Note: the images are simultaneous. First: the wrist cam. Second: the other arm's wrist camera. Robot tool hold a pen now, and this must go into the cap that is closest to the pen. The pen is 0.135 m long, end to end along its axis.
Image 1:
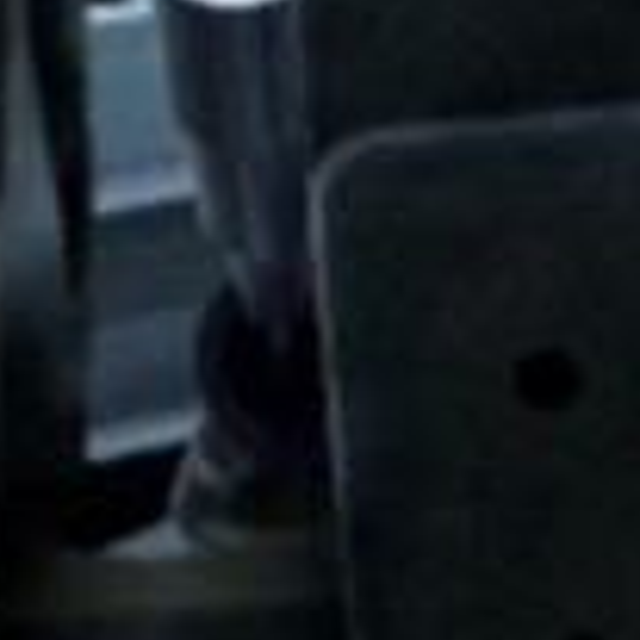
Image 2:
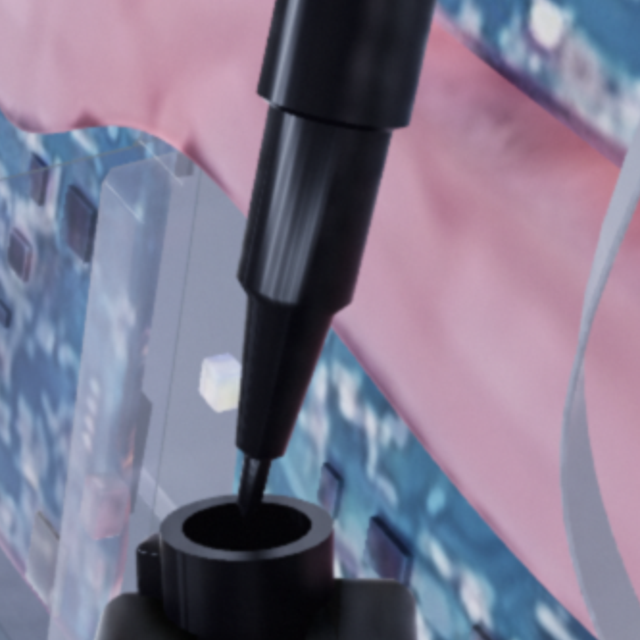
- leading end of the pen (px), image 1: (282, 350)
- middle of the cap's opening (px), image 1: (290, 354)
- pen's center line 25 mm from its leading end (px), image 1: (255, 94)
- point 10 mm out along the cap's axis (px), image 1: (286, 297)
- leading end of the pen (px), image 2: (245, 516)
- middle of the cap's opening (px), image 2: (246, 527)
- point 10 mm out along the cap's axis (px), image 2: (242, 376)
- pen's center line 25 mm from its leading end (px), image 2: (328, 131)
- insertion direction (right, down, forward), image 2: [0.02, 0.96, 0.27]
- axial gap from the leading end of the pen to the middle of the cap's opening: 1 mm
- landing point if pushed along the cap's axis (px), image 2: (245, 524)
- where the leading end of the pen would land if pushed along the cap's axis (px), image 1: (282, 353)

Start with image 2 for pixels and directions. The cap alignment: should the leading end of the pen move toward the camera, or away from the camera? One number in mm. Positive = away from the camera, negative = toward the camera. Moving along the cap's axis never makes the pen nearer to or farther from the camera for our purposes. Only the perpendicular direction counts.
0

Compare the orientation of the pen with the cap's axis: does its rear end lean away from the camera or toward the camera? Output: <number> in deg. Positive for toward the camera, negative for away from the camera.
-5

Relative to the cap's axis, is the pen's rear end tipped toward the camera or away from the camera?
away

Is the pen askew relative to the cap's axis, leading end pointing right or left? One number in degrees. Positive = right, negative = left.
-13

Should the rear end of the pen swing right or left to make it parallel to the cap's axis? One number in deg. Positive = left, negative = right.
13
